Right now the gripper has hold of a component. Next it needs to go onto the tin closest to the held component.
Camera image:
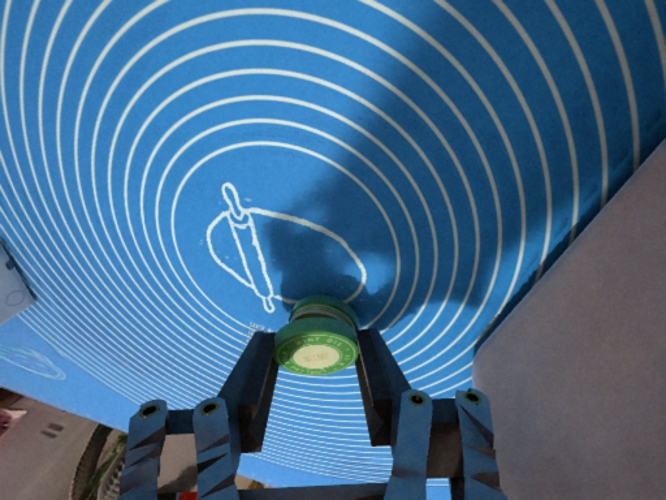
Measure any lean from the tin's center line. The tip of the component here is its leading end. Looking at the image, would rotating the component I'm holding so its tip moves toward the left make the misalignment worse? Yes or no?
Yes

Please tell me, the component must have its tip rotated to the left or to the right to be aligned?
To the right.

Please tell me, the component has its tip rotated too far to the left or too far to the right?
Too far to the left.

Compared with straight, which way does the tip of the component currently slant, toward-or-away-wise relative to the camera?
Toward the camera

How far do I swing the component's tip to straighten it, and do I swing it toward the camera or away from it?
6°, away from the camera

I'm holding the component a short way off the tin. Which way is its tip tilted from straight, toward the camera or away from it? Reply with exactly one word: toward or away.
toward

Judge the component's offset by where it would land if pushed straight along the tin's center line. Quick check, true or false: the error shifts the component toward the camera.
True
